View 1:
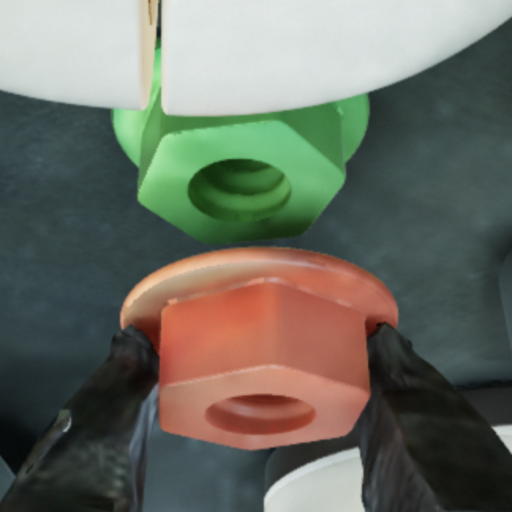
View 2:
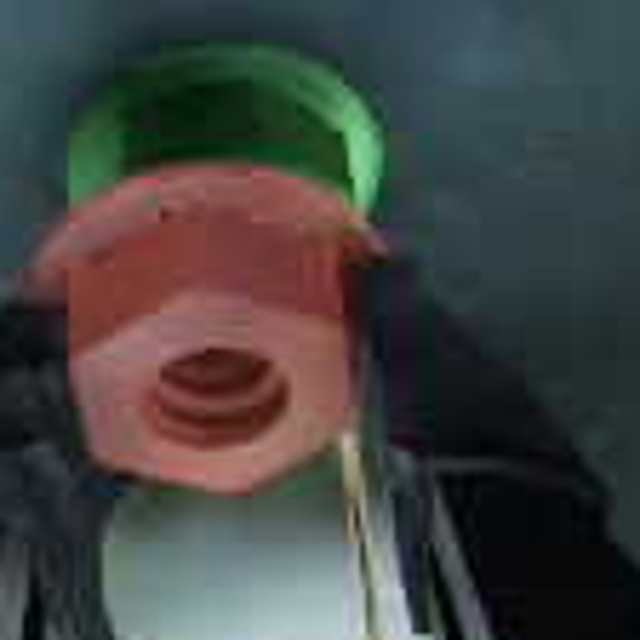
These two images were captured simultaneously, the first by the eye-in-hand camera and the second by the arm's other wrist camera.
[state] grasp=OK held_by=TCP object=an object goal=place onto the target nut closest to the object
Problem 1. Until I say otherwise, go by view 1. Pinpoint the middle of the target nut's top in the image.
(239, 193)
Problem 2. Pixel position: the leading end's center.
(258, 317)
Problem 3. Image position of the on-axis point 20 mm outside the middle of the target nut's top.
(239, 333)
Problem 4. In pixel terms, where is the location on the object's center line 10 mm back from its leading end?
(259, 390)
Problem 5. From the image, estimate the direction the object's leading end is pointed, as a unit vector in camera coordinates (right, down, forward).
[0.00, -0.86, 0.51]
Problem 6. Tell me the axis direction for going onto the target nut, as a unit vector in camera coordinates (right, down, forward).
[0.01, -0.86, 0.51]
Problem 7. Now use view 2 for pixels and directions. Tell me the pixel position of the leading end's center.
(205, 294)
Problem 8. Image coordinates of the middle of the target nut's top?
(233, 245)
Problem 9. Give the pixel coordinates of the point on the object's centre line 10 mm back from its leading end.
(212, 374)
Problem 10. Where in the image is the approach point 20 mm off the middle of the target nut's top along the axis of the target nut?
(251, 393)
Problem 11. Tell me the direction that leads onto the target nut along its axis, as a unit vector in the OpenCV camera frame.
[-0.13, -0.58, 0.81]
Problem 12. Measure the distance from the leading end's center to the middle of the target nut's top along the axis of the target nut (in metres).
0.0137
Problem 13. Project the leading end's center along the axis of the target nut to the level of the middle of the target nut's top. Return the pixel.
(195, 195)
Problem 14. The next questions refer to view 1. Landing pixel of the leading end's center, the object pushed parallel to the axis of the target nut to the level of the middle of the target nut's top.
(257, 227)
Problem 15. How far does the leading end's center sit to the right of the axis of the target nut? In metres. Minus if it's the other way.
0.0023
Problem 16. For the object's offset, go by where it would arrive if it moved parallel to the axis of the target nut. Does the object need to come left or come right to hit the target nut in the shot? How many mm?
Left, 2.3 mm
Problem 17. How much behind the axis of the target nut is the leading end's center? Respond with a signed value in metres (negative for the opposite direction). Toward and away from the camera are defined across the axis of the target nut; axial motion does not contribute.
0.0077
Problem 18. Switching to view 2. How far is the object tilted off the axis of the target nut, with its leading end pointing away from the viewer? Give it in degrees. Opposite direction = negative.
1
